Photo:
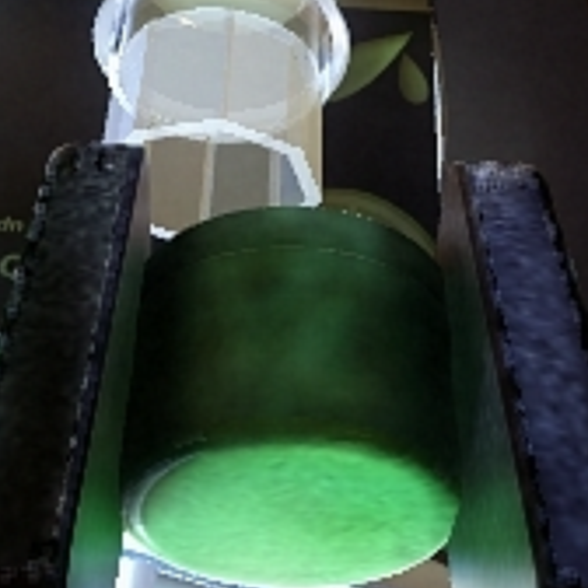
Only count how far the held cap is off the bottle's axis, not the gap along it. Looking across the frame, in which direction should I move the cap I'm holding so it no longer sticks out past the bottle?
To the left.

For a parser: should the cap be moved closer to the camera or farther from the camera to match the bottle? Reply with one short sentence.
It should be moved farther from the camera.

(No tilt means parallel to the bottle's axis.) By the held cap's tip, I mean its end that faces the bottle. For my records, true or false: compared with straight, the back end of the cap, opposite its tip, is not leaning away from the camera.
True

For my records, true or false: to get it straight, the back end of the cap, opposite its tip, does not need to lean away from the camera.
False

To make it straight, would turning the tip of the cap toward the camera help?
Yes
